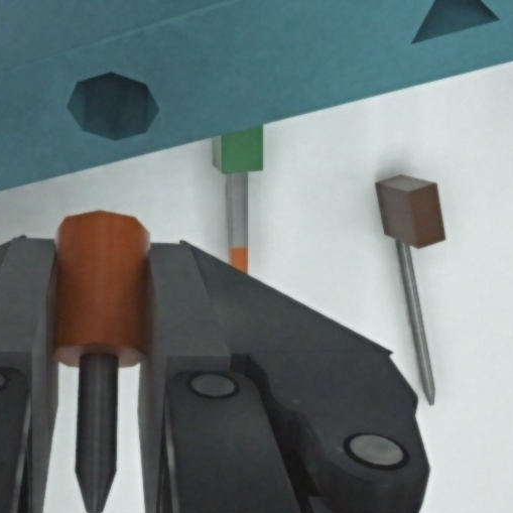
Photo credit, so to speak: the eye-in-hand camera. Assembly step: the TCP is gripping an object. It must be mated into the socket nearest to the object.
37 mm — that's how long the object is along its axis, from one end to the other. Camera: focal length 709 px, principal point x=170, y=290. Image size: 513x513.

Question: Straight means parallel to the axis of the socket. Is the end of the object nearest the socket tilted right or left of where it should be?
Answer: left
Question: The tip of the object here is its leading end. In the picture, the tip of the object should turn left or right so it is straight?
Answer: right
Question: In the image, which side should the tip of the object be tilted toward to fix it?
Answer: Right
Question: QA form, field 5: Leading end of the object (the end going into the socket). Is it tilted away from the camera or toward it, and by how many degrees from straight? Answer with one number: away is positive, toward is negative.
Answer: -10°
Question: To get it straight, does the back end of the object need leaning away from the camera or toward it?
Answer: Toward the camera
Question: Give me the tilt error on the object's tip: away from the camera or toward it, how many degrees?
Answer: Toward the camera, 10°
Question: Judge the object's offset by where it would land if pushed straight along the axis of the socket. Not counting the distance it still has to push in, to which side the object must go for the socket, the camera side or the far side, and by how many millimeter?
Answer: To the far side, 5.3 mm.
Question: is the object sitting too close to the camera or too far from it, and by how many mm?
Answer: too close to the camera, 5.3 mm
